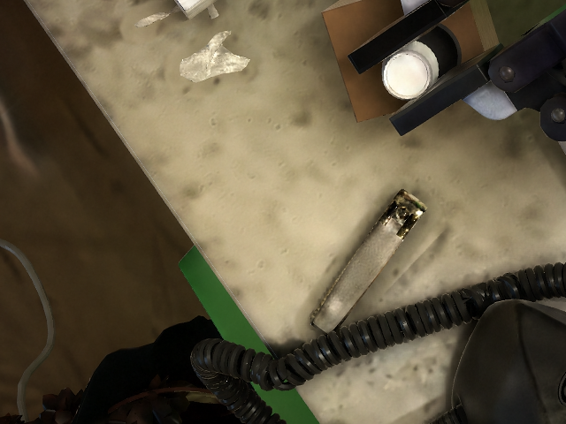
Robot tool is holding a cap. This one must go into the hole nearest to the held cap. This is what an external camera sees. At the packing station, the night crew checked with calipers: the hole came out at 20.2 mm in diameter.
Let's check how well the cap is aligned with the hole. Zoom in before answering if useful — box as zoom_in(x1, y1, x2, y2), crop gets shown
zoom_in(320, 0, 480, 160)
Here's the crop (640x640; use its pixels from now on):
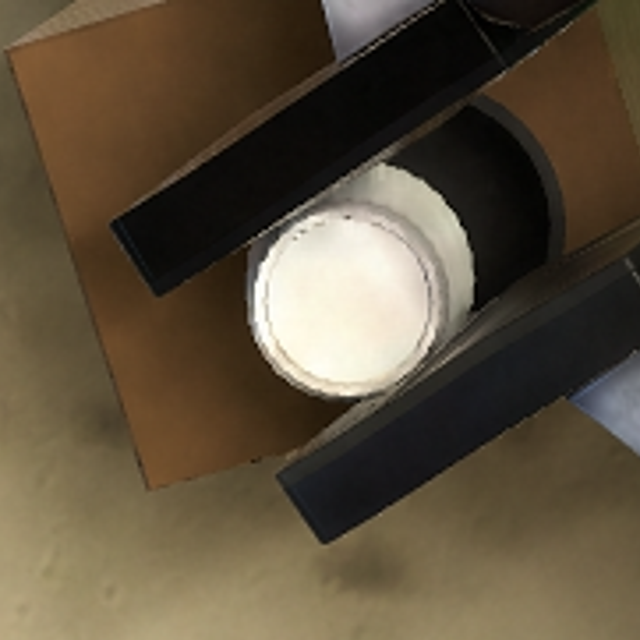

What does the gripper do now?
Swing the cap's rear end 9 degrees left and 7 degrees down in the image, pivoting on its leading end. Move the cap 3.6 mm right and 3.1 mm up in the image. Then push it straight in.
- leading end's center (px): [360, 276]
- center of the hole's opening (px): [427, 220]
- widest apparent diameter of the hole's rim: 253 px
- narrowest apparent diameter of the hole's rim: 238 px
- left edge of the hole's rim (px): [303, 212]
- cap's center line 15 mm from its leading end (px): [350, 294]
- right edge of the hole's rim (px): [553, 228]
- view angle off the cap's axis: 6 degrees
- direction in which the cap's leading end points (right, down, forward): [0.13, -0.18, 0.98]
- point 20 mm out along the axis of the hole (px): [372, 272]
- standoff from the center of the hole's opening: 7.9 mm
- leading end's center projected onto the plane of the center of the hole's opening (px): [382, 255]
